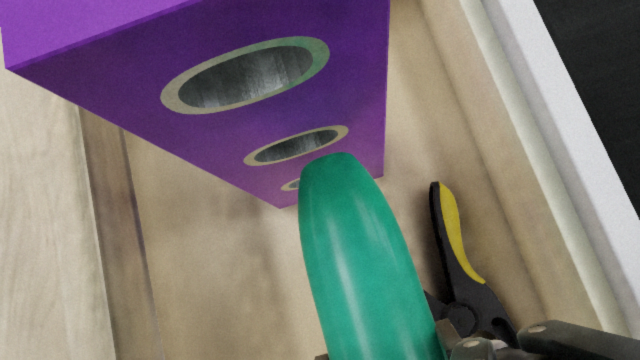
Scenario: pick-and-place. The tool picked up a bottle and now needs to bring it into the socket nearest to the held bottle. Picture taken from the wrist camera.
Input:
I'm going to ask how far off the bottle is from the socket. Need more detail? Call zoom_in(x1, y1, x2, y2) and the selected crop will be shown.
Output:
zoom_in(120, 0, 480, 360)
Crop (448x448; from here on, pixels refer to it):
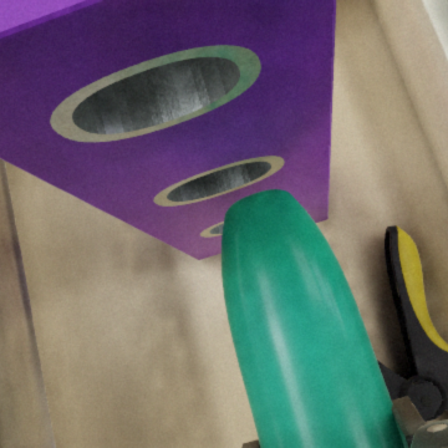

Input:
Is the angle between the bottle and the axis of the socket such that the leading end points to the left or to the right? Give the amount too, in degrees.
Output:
1 degree right

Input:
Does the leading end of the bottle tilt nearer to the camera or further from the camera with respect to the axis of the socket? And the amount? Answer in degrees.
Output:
11 degrees further

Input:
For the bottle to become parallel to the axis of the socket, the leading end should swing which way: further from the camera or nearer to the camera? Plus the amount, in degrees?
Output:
11 degrees nearer
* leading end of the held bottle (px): [256, 198]
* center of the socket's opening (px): [219, 182]
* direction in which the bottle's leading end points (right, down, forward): [-0.25, -0.87, 0.42]
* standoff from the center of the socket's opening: 10.4 mm
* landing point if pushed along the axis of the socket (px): [248, 174]
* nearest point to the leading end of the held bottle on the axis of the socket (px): [226, 206]
